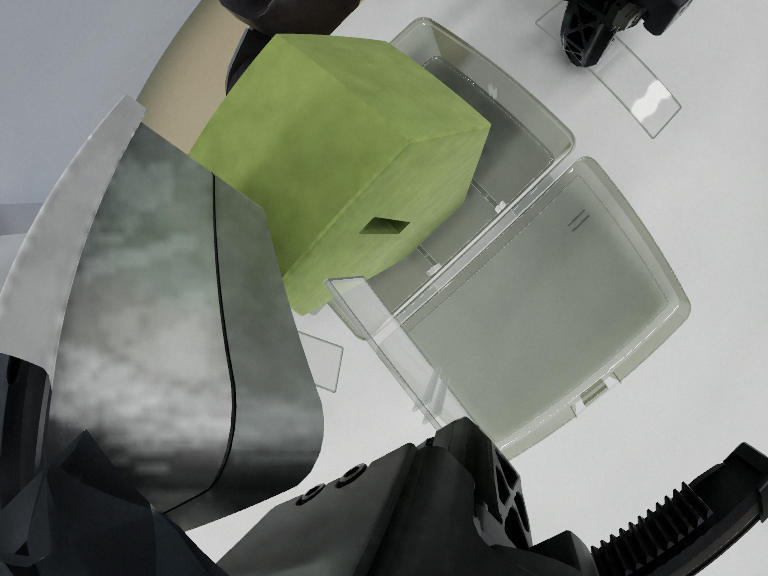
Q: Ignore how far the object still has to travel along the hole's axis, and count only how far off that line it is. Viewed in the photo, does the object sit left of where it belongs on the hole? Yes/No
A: Yes
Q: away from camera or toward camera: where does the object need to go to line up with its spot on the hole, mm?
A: toward camera, 9 mm
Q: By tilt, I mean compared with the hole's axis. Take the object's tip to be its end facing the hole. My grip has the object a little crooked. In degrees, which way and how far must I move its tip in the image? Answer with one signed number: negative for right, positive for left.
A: 4°
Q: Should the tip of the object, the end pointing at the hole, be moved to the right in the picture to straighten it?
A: No
